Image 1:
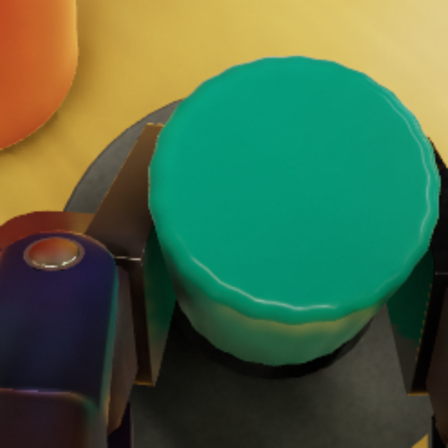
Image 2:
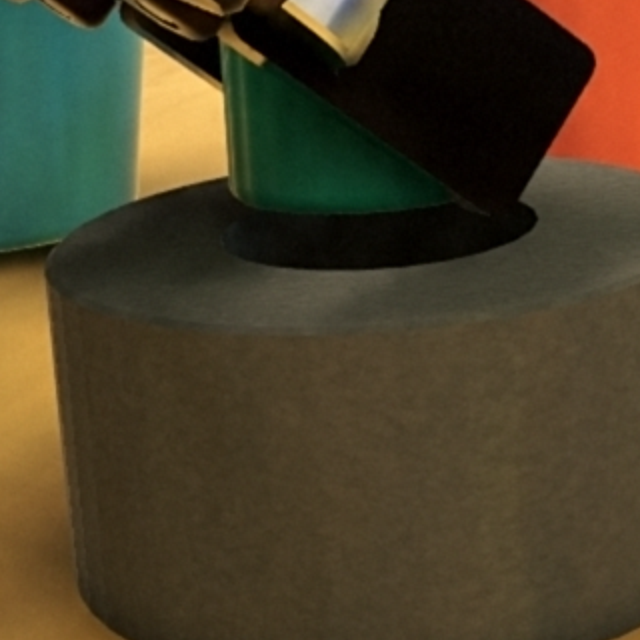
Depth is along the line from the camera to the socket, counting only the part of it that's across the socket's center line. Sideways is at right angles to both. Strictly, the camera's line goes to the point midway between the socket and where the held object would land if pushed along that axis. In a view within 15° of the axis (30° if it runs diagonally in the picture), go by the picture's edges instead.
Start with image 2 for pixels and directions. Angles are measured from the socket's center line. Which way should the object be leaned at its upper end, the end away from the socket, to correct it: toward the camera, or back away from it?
Toward the camera
